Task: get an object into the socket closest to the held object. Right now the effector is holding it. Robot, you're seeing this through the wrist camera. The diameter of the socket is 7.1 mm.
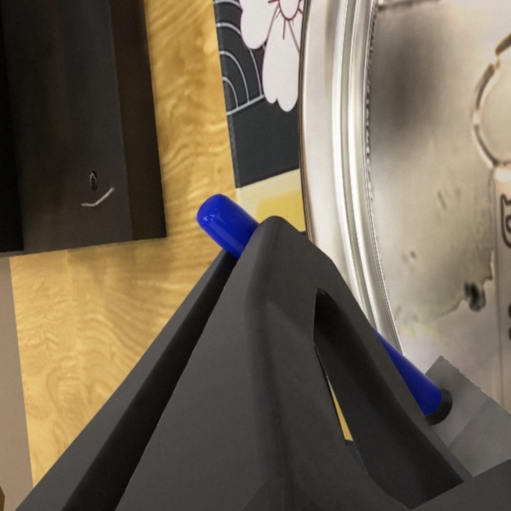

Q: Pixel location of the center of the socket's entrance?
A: (435, 406)
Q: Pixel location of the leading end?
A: (428, 401)
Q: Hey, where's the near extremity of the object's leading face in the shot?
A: (438, 409)
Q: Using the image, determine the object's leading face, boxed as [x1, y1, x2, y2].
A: [414, 386, 443, 417]
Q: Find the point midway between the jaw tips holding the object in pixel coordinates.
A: (278, 254)
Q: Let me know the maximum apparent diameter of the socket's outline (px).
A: 41 px
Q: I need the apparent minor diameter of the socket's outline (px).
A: 29 px
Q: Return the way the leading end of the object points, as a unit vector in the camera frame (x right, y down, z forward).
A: [0.60, 0.62, 0.51]
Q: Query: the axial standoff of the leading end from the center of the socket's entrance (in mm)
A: 1.8 mm
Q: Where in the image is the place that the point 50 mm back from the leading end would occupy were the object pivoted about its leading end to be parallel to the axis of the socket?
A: (236, 247)
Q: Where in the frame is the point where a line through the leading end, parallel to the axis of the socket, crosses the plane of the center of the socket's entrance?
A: (434, 406)
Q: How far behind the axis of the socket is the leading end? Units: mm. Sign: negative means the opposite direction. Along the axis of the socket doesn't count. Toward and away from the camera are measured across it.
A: 0.3
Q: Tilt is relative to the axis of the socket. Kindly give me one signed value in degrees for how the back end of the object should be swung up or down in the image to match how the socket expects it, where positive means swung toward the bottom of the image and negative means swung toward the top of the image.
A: +2°
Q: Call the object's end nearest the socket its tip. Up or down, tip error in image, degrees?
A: Down 2°
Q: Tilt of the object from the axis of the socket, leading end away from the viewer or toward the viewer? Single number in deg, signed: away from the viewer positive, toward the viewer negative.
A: -4
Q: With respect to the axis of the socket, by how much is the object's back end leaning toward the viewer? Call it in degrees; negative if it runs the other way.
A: -4
